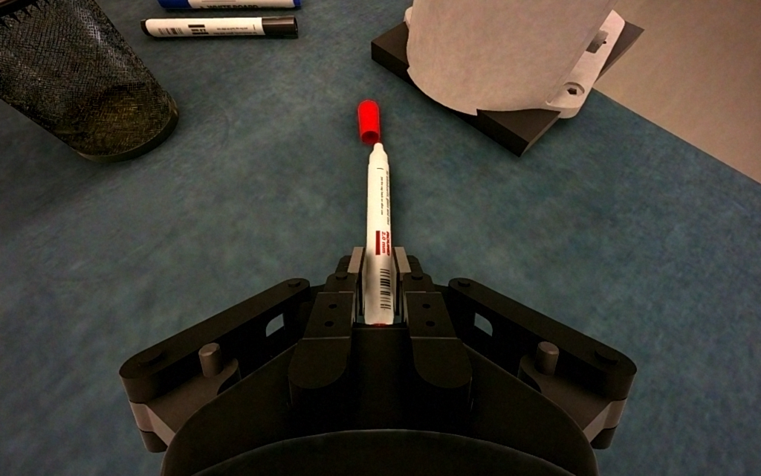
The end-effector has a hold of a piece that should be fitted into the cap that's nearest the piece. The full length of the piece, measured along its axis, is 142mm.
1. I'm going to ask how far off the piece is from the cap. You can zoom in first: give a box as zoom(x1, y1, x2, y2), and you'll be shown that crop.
zoom(320, 90, 420, 190)
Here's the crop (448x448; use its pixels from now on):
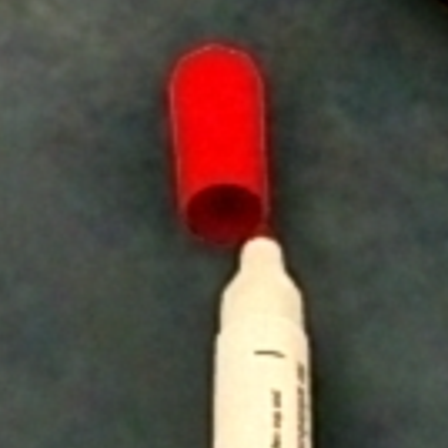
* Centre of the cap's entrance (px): [224, 213]
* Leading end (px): [261, 227]
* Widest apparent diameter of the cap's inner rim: 75 px
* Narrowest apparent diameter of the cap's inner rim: 56 px
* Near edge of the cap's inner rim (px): [222, 184]
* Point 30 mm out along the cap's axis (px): [234, 349]
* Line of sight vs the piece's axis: 43°
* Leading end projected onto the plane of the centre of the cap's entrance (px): [257, 177]

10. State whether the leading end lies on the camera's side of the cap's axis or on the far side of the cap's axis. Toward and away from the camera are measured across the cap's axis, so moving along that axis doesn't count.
Camera's side

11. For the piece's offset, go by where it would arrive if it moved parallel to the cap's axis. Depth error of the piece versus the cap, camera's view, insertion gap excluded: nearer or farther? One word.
nearer

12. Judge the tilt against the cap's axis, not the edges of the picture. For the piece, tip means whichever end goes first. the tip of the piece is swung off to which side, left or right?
right

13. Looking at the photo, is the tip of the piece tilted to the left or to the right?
To the right.

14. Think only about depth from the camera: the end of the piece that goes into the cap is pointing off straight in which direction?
Away from the camera

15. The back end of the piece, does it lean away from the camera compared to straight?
No
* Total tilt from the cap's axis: 5°
